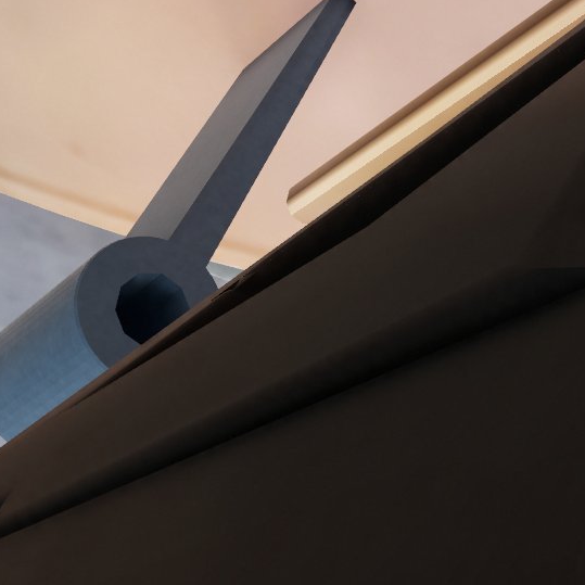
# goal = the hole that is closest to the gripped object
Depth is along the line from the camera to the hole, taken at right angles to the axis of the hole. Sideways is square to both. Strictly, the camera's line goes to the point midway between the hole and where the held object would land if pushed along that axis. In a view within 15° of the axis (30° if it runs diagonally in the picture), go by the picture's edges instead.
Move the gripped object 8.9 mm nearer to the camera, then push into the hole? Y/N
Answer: No. Swing the gripped object's tail end 11° further from the camera, pivoting on its leading end. Then make that move, and push it straight in.

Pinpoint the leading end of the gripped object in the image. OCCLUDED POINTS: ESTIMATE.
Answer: (304, 204)

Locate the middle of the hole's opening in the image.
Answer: (153, 309)

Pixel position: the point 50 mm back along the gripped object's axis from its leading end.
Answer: (506, 65)

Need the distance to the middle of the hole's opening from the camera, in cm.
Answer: 20.4 cm

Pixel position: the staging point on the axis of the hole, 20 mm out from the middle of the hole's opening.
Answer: (227, 255)

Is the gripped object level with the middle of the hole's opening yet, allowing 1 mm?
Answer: No

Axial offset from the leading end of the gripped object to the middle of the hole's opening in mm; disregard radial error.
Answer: 26.7 mm

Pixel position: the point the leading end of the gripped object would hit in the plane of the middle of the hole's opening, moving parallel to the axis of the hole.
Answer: (202, 278)

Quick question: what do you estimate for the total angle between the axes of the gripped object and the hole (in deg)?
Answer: 11°
